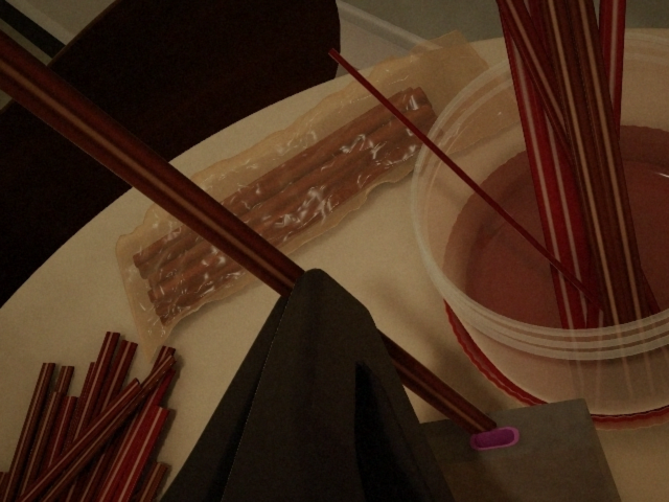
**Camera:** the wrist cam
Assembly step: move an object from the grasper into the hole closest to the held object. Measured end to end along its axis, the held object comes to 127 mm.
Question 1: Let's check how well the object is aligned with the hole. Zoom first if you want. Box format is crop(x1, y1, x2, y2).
crop(370, 312, 560, 502)
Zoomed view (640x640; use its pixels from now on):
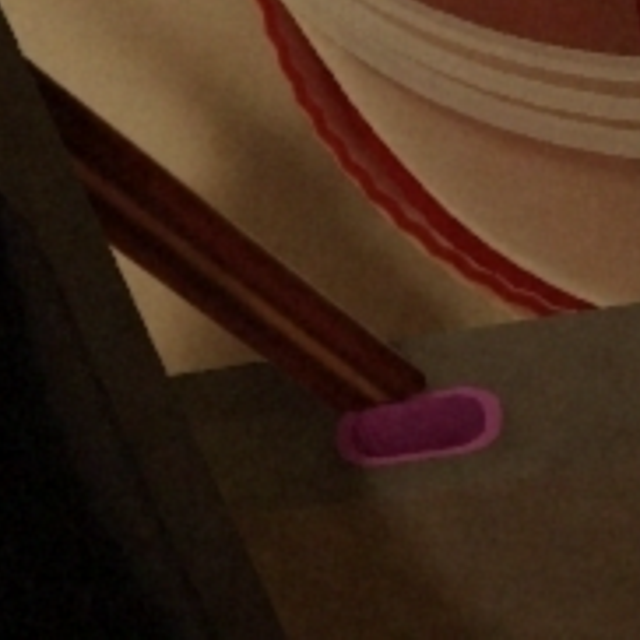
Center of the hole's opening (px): (418, 426)
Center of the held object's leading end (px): (378, 391)
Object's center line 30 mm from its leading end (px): (110, 187)
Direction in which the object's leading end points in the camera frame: [0.58, 0.49, 0.65]
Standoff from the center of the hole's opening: 1.2 mm
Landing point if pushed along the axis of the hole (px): (383, 402)
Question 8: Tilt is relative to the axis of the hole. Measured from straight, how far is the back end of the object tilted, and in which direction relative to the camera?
6.5°, toward the camera
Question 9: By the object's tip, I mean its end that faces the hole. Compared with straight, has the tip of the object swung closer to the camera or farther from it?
farther
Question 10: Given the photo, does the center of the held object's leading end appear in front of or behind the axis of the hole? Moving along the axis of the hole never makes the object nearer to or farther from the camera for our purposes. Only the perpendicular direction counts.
Behind
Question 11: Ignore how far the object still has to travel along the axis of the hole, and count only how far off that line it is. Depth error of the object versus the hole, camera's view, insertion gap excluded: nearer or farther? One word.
farther
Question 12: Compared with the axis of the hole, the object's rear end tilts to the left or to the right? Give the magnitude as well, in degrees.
Left, 14.0°
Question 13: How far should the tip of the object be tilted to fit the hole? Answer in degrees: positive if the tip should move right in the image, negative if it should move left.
-14.0°
